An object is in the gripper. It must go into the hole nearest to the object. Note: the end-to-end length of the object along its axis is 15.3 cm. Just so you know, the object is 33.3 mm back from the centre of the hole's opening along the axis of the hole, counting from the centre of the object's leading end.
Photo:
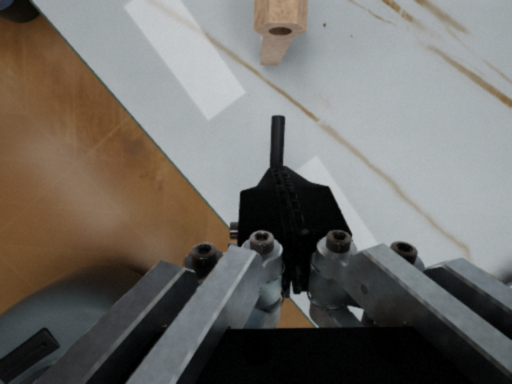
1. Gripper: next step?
Shift the object 2 mm farther from the camera. Then push it straight in.
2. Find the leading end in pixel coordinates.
(278, 115)
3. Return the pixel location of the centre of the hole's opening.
(280, 31)
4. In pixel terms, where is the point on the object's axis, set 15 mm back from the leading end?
(276, 151)
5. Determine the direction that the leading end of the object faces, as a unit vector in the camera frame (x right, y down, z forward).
[0.03, -0.98, -0.19]
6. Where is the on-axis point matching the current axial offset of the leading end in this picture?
(277, 115)
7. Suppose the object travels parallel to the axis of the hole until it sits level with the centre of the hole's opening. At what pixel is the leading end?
(281, 29)
